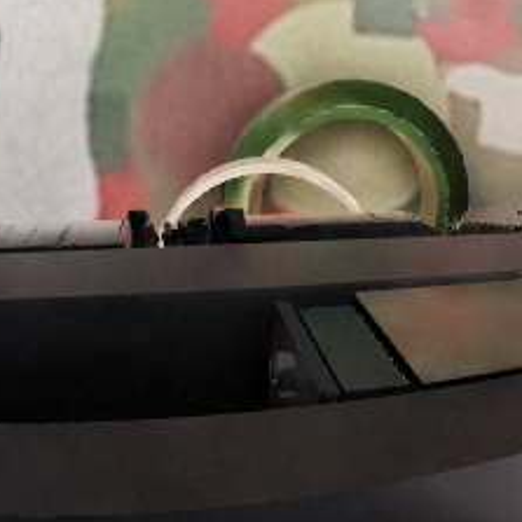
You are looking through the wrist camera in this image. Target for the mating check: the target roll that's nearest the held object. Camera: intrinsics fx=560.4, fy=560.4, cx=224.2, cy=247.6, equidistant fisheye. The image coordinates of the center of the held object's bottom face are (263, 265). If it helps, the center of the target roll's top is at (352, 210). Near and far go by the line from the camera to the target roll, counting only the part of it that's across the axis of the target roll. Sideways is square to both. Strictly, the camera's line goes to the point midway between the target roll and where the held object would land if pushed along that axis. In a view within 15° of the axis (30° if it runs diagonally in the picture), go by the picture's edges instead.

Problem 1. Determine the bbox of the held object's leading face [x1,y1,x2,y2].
[155, 156, 370, 364]
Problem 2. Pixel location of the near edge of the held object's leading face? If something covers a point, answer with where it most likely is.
(217, 167)
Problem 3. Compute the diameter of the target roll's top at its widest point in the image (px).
256
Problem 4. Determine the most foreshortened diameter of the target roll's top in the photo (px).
244
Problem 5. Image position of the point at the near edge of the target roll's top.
(299, 88)
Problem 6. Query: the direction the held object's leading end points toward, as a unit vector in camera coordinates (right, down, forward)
[0.02, -0.25, 0.97]
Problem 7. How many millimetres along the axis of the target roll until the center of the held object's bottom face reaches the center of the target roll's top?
9 mm
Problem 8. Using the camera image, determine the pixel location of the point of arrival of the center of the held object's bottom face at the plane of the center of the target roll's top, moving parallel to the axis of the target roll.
(261, 253)
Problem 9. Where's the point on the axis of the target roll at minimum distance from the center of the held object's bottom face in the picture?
(360, 220)
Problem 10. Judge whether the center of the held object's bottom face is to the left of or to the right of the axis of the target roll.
Left
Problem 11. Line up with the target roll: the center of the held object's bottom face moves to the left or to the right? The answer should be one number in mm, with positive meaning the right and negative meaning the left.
24
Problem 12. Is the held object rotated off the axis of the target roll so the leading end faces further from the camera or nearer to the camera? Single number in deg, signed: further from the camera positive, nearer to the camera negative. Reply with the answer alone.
4
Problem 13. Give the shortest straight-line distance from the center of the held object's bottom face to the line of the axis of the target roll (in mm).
24
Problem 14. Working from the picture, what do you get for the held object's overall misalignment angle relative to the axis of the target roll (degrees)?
4
